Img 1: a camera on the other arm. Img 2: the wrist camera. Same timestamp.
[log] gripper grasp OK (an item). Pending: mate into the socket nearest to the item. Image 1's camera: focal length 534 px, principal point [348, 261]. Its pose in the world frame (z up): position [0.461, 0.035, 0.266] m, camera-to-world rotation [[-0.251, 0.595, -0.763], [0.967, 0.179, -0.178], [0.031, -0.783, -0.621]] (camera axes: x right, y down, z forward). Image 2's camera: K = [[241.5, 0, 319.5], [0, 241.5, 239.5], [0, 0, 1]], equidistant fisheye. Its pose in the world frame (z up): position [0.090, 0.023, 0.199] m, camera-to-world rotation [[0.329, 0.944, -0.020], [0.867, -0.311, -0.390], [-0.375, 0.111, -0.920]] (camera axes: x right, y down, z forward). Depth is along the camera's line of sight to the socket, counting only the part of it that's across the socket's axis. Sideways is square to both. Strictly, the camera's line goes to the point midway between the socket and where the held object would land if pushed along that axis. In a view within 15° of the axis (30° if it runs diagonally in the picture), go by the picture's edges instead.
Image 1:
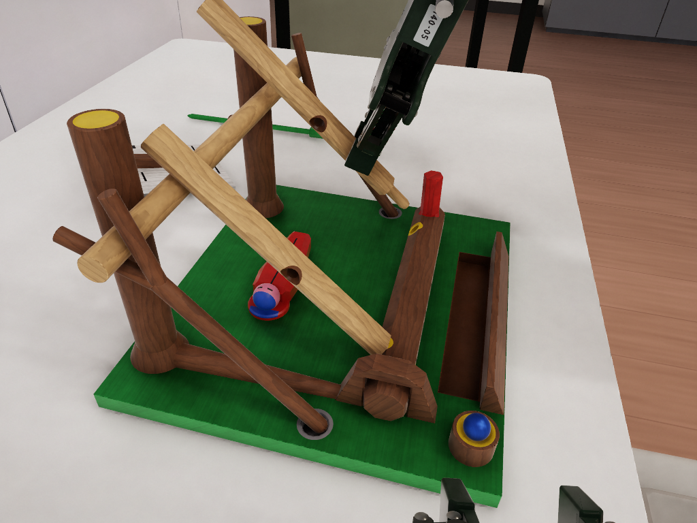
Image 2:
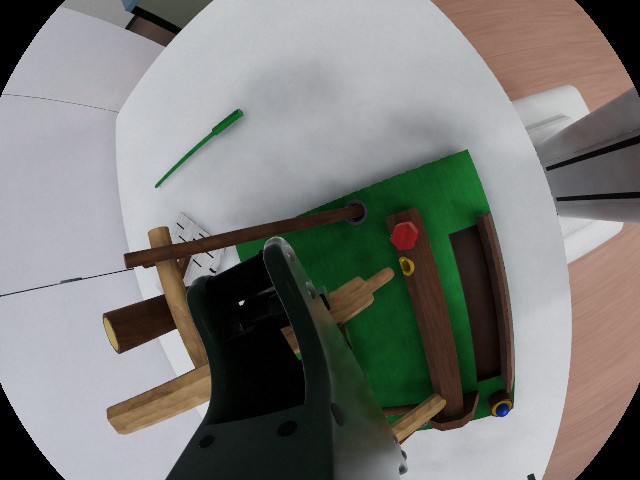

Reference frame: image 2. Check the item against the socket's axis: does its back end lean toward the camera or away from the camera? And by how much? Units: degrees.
Toward, 1°
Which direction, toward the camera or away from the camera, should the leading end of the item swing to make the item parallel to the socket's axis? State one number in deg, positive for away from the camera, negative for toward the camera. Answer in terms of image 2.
-1
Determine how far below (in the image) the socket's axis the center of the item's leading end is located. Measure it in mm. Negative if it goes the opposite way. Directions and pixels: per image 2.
-1.3
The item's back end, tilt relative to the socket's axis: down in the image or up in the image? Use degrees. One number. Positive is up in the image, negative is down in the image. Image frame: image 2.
-8
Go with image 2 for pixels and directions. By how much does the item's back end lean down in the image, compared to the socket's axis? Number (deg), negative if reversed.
8
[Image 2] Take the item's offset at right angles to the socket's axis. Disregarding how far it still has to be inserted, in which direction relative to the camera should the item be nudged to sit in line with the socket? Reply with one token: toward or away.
away
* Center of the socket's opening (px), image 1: [414, 228]
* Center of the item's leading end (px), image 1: [406, 206]
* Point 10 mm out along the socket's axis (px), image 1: [405, 219]
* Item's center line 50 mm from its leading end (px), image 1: [361, 160]
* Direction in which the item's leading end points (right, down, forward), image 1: [0.68, 0.60, 0.42]
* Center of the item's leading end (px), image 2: [390, 271]
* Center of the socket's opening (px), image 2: [405, 266]
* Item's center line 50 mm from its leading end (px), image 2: [325, 315]
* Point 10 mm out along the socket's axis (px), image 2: [394, 271]
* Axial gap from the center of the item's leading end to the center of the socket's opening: 17.5 mm
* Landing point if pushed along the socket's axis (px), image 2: [410, 261]
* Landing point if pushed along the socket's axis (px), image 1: [421, 222]
